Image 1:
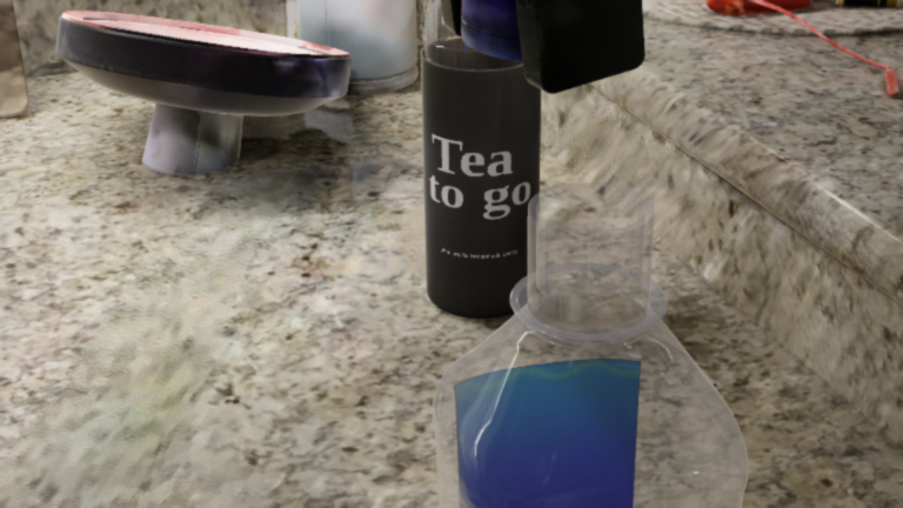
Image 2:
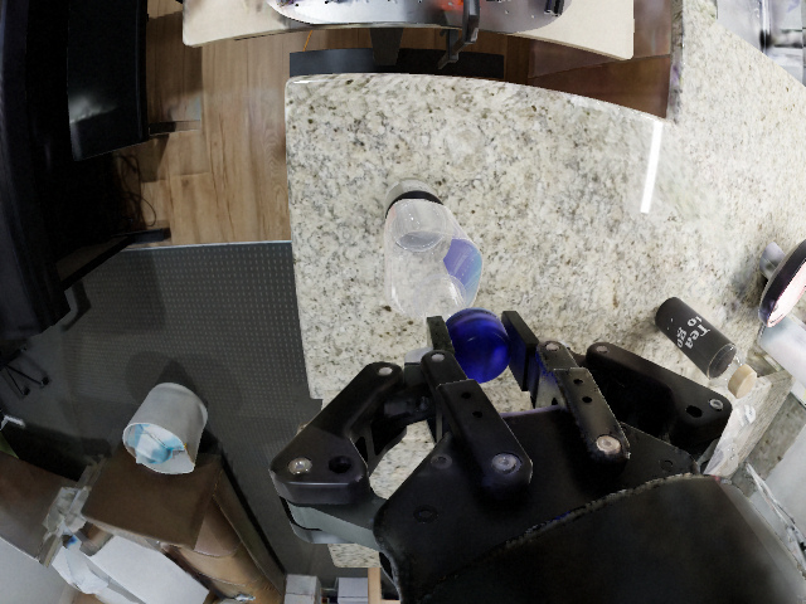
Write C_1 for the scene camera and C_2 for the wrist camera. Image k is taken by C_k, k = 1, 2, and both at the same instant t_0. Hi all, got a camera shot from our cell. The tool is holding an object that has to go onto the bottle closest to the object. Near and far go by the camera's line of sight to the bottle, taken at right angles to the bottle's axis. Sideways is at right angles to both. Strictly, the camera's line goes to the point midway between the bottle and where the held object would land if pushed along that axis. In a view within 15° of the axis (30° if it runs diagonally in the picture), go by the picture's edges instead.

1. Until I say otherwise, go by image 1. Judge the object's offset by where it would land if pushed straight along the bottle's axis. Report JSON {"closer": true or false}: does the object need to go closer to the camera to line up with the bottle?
{"closer": true}
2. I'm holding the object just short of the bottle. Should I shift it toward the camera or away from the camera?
I should shift it toward the camera.
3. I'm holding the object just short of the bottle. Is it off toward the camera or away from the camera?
It's off away from the camera.
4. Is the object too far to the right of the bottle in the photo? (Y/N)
N
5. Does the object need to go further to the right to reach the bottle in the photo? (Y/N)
Y
